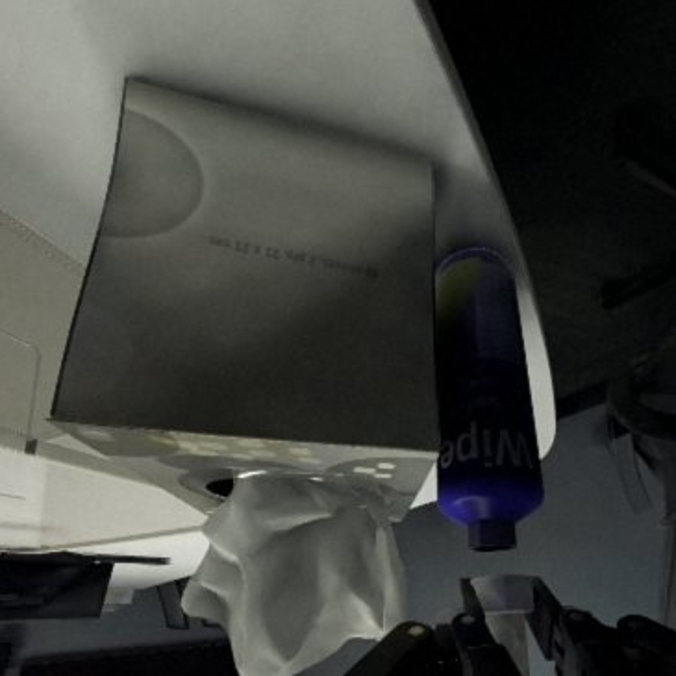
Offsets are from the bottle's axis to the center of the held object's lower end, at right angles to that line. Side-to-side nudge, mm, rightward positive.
-3 mm

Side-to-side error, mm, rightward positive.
3 mm

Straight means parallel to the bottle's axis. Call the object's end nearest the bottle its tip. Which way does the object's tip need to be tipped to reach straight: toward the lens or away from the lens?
Toward the lens, by 5°.
